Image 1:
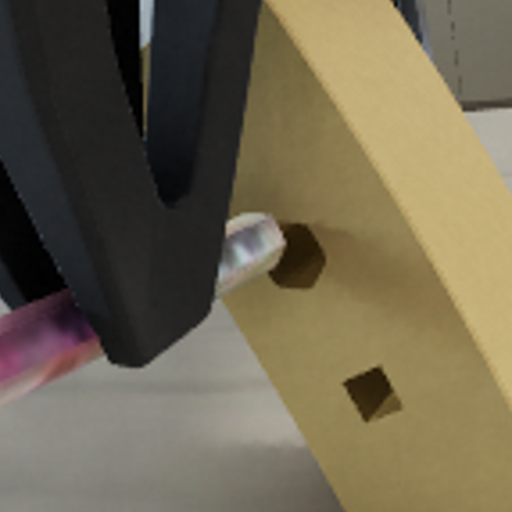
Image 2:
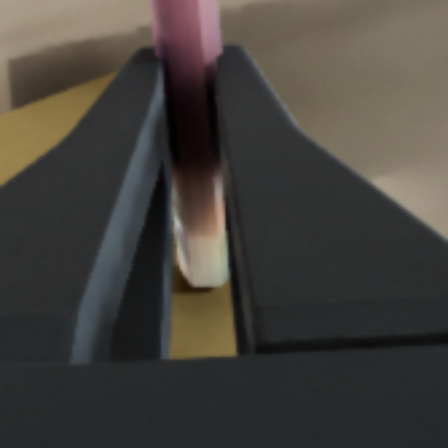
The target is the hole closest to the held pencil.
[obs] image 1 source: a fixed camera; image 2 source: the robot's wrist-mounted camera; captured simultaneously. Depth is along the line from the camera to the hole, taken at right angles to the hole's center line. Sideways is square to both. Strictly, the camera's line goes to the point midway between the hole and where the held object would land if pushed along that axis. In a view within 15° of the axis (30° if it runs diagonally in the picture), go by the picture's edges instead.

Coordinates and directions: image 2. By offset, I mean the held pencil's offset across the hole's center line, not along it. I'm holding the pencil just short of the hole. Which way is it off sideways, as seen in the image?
Right.

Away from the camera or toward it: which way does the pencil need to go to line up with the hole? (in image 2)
away

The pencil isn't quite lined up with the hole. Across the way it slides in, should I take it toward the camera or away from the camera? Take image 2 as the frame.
away

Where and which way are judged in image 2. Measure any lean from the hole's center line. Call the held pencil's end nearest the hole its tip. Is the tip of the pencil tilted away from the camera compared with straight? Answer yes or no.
yes

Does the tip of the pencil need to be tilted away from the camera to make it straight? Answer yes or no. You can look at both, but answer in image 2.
no
